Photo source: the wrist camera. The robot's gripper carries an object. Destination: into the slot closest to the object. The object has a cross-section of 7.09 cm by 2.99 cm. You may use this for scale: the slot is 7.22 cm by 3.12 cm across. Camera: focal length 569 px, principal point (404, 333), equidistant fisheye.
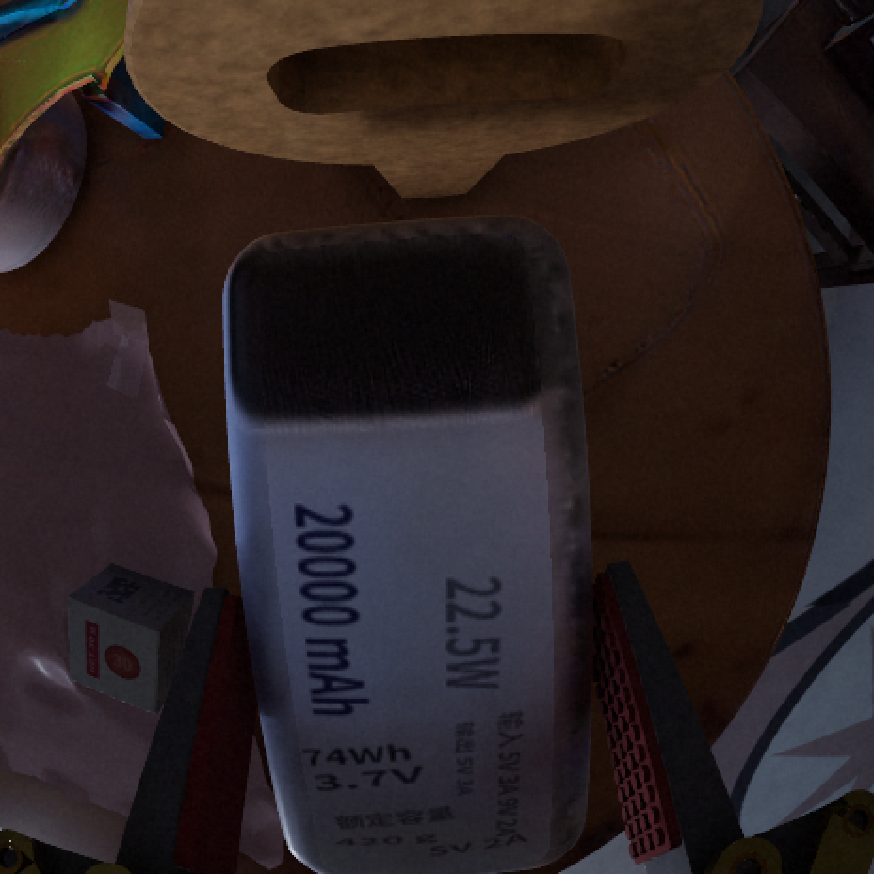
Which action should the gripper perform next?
Tilt the object's tail end 8° away from the camera, pivoting on its leading end. Move the object 15.4 mm right and 13.2 mm towards the camera. Then slide it straight in.
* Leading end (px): (392, 232)
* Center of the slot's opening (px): (450, 73)
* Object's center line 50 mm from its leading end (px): (408, 471)
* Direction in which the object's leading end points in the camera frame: [-0.07, -0.99, 0.14]
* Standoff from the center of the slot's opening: 29.7 mm
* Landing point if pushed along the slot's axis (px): (381, 105)
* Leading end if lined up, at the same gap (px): (467, 213)
